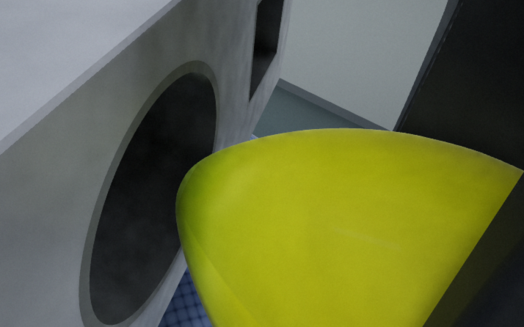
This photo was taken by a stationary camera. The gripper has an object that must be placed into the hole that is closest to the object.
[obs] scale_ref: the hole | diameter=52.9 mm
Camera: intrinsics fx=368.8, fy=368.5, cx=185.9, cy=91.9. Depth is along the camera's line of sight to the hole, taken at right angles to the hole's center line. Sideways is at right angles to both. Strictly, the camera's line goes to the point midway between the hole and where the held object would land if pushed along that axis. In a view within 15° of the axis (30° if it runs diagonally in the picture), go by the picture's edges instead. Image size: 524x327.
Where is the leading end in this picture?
(183, 181)
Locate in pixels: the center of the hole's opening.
(169, 191)
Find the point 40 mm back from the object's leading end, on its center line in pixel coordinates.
(381, 290)
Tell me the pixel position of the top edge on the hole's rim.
(210, 81)
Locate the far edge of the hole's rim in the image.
(198, 201)
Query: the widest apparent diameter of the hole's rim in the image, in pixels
268 px
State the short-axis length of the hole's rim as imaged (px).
88 px
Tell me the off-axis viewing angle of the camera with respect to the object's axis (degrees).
76.2°
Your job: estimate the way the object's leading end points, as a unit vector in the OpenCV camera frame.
[-0.86, -0.39, 0.33]
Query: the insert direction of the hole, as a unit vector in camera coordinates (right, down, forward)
[-0.90, -0.25, 0.36]
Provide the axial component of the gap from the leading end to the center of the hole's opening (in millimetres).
2.8 mm
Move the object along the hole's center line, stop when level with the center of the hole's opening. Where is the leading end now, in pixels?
(171, 177)
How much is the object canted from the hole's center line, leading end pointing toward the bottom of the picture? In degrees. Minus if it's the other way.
-7.7
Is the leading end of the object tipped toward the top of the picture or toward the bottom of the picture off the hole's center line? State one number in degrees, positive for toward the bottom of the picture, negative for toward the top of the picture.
-7.7
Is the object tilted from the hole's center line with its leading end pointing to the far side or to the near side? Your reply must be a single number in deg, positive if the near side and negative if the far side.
3.8
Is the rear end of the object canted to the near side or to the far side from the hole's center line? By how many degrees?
Far side, 3.8°
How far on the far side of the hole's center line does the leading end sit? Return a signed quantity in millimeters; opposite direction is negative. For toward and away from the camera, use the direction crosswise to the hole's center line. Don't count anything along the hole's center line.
-2.1
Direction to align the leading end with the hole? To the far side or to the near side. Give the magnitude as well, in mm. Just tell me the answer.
Far side, 2.1 mm
